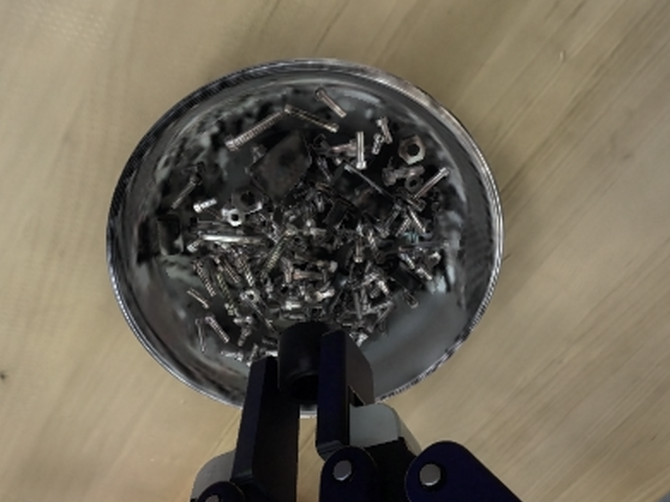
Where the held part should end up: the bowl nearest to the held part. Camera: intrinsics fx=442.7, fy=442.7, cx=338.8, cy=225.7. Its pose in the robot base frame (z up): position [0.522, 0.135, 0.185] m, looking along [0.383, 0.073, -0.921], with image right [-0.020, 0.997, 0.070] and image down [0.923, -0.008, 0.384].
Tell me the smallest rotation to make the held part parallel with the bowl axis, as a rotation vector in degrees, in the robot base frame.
[2, -15, 0]

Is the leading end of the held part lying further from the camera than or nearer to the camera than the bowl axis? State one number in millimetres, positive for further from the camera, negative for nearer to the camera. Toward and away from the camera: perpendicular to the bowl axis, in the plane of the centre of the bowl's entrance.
13.2

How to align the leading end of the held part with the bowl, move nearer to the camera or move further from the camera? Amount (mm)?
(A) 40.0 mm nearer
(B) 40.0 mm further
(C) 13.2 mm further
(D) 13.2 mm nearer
D

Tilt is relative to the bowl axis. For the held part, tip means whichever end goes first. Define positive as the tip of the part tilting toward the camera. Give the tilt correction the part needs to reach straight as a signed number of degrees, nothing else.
-15

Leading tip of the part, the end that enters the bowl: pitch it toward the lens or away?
Away

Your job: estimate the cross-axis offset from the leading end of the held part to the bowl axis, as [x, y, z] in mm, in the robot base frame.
[-13.2, 0.9, 0.0]

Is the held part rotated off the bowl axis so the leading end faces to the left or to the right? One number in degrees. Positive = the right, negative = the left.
-2

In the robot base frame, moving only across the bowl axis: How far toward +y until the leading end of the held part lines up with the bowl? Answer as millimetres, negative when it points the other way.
0.9

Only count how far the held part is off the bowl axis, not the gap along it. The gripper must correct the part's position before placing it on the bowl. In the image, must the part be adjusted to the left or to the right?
To the right

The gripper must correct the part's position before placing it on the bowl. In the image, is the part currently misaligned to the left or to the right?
To the left
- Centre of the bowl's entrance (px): (310, 270)
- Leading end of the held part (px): (309, 341)
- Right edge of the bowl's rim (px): (496, 265)
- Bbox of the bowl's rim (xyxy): [113, 72, 495, 413]
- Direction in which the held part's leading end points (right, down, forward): [-0.10, -0.61, 0.79]
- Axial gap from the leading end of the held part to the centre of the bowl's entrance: 24.2 mm
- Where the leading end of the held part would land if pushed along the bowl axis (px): (308, 301)
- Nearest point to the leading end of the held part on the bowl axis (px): (311, 306)
